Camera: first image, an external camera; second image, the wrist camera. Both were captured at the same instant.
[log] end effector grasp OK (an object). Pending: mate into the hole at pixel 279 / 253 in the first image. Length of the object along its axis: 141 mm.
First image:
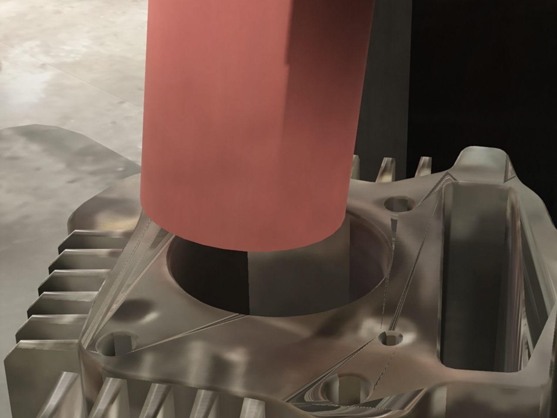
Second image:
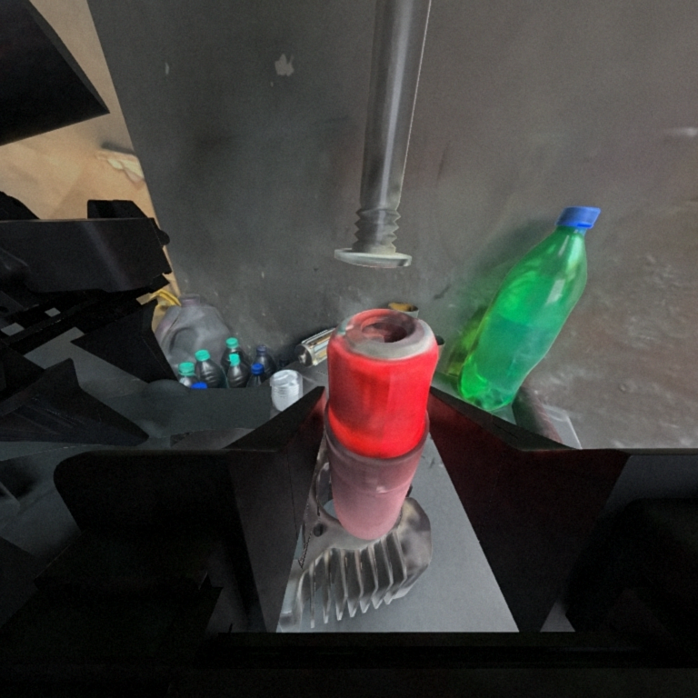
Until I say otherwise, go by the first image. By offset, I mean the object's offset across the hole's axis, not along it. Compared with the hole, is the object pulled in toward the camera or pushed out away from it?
Pushed out
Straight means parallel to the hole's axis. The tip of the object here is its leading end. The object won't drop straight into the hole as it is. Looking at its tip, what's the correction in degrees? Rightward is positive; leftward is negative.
+6°
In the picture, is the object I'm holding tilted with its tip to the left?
Yes
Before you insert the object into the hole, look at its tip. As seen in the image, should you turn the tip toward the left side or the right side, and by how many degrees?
The right side, 6 degrees
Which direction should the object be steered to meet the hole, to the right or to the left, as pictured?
It should be steered to the right.
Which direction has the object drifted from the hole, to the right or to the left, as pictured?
It has drifted to the left.
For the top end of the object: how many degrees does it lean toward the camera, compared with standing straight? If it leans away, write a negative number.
-3°
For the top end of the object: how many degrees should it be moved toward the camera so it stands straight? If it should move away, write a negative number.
+3°
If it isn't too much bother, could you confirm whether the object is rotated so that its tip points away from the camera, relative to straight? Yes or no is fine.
No
